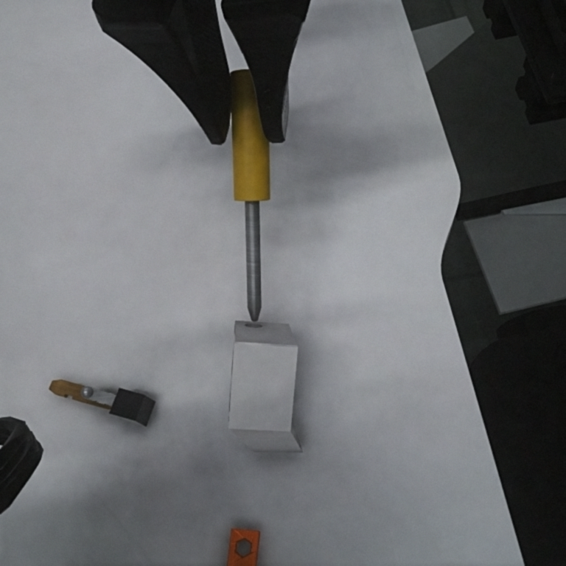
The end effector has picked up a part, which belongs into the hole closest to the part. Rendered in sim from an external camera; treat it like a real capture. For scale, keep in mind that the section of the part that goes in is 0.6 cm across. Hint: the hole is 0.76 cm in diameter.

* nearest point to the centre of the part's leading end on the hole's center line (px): (254, 321)
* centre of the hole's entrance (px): (253, 325)

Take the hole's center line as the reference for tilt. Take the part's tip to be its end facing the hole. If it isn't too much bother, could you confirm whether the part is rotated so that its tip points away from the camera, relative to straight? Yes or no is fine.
Yes

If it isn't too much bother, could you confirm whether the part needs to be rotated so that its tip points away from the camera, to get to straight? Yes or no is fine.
No

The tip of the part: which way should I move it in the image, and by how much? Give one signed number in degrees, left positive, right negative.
5°

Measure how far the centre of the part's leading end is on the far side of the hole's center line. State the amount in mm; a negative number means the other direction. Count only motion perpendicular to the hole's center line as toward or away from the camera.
1.6
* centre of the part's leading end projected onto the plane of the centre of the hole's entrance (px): (254, 324)
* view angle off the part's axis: 76°
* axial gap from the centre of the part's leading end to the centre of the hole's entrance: 1.7 mm
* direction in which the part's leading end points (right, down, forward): [0.01, 0.98, 0.18]
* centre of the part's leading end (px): (254, 320)
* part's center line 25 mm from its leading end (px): (253, 262)
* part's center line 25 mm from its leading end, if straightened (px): (259, 262)
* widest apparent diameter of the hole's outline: 18 px
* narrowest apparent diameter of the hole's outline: 4 px
